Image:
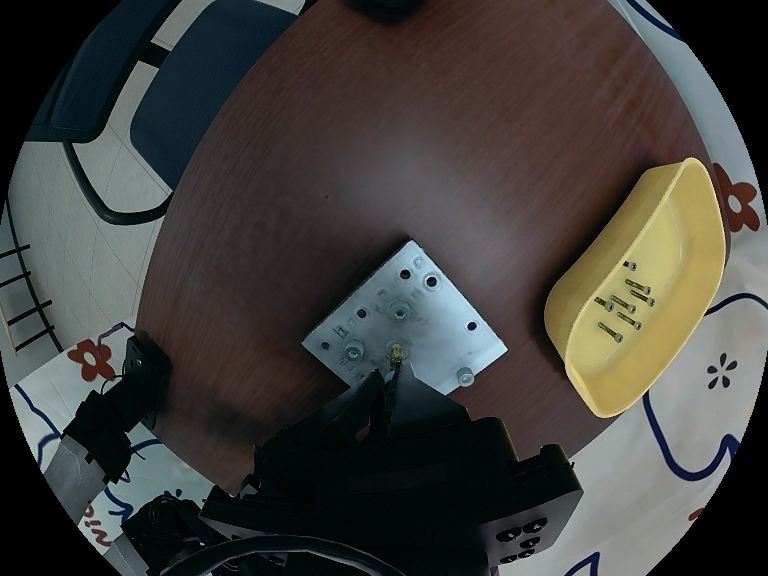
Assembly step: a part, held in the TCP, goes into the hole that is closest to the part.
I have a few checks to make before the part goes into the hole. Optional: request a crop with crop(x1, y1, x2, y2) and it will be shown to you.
crop(350, 310, 450, 410)
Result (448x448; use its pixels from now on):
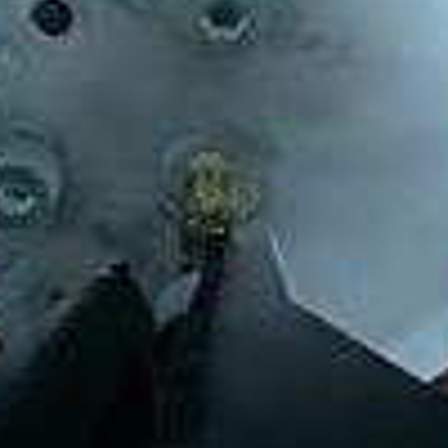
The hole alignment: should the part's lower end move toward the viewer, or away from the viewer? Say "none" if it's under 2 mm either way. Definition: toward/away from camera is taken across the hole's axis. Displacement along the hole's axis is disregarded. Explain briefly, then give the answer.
Leading end at (209, 171), hole at (210, 174)
Gap along the axis ≈ 9.4 mm
Pushed straight in, it lands at (211, 141)
Its miss has a component of 33.0 px toward the viewer
Scale that way ≈ 5.44 px/mm
Offset = 33.0 / 5.44 = 6.1 mm
So: away
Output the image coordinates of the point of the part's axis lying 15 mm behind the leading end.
(208, 224)
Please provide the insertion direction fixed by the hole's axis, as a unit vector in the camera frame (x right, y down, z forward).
[0.07, -0.30, 0.95]
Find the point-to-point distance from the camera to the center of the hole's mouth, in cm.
19.3 cm
